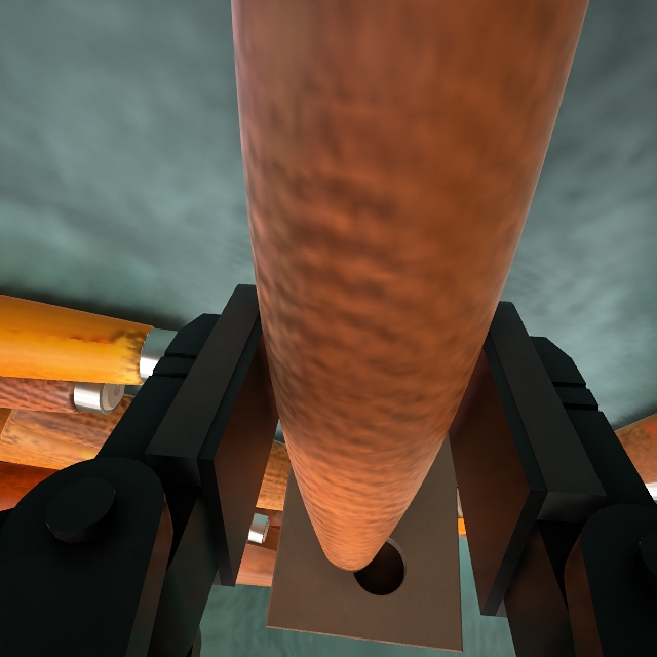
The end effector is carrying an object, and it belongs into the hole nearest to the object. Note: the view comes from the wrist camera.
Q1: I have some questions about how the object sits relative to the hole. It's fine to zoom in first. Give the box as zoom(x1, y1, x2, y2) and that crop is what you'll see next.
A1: zoom(240, 437, 460, 657)
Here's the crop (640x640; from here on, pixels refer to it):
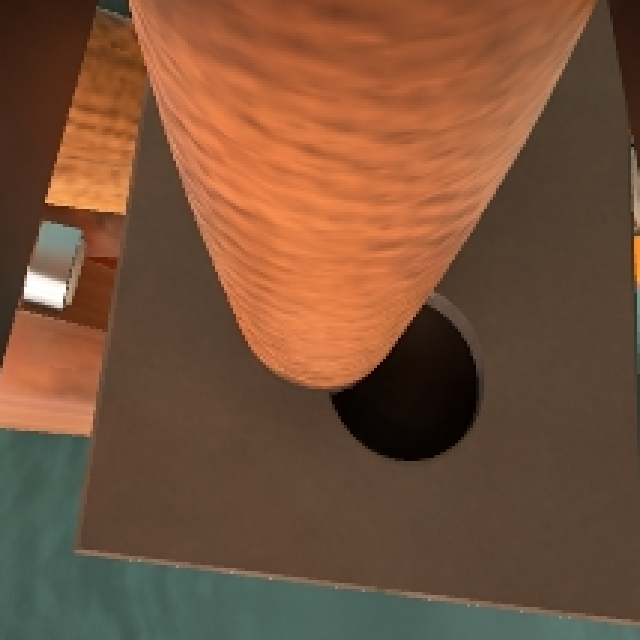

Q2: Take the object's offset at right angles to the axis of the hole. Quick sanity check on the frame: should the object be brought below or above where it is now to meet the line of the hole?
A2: Below

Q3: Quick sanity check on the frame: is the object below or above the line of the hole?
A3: Above

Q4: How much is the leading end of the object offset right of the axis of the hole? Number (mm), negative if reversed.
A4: -10.6

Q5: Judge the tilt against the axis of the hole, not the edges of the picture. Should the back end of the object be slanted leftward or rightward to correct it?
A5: It should be slanted leftward.

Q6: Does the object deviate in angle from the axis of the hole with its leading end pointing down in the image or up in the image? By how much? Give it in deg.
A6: Down, 4°

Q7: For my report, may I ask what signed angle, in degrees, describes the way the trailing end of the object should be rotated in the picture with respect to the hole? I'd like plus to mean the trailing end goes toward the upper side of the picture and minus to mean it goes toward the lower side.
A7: -4°

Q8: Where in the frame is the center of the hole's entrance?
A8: (405,369)

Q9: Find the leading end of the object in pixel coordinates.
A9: (317,318)

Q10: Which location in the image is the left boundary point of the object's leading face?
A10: (247,318)

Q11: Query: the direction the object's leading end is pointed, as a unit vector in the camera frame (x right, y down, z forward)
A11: [0.01, 0.60, 0.80]

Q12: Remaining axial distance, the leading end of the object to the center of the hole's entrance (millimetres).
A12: Can't tell exactly when looking along the axis: about 0 to 8 mm. A look from the side would help.

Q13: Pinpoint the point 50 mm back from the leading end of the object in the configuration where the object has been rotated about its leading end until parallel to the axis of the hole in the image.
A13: (312,231)

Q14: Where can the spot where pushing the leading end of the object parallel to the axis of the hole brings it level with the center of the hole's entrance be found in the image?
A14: (317,322)

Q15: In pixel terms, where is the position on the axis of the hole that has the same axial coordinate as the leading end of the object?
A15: (406,365)

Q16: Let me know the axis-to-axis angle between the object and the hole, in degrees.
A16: 4°
